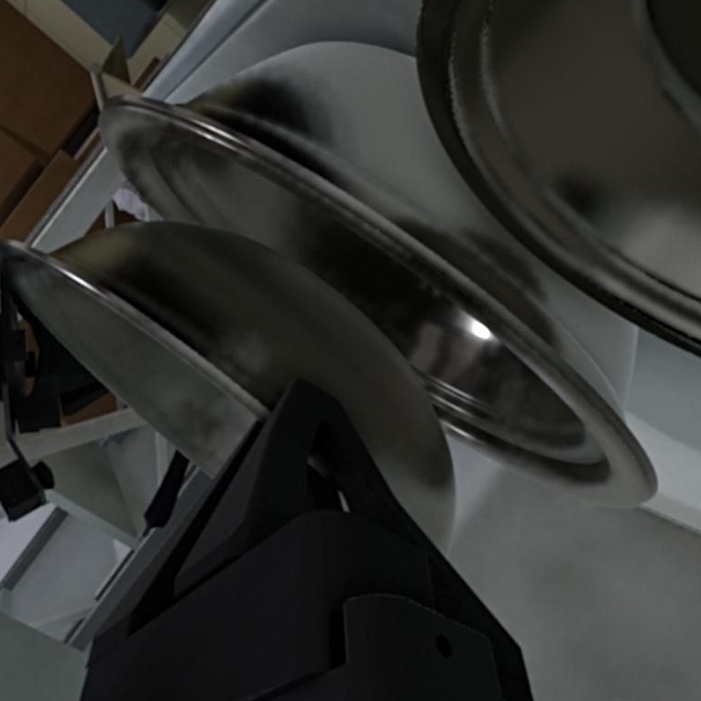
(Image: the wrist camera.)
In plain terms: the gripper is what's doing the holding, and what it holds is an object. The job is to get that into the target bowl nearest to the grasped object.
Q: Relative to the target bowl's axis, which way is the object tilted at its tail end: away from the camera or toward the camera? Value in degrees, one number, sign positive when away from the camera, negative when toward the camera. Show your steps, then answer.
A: If it were straight, the object would be seen about 84° from end-on
It's seen about 71° from end-on
Its tail end leans 84 - 71 = 13° toward the camera, so its leading end points away from the camera
Answer: -13

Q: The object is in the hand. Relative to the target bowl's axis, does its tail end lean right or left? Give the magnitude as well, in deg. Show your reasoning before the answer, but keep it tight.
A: Leading end at [302, 340]
50 mm back along its center line: [226, 434]
If it were straight, that would be at [230, 439]
The difference has a component of 5.4 px left
At about 2.49 px/mm, that's 5.4 / 2.49 = 2.2 mm
Its tail end leans asin(2.2 / 50) = 3° that way, so its leading end points right
Answer: 3 degrees left
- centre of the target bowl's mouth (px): [348, 324]
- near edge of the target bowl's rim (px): [402, 266]
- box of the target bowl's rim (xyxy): [122, 133, 615, 491]
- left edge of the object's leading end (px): [183, 246]
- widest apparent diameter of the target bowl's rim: 595 px
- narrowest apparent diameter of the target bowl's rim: 111 px
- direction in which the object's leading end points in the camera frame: [0.62, -0.75, 0.24]
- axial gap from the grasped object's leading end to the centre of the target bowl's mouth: 16.9 mm
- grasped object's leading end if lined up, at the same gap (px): [324, 357]
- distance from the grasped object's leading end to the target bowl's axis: 11.8 mm
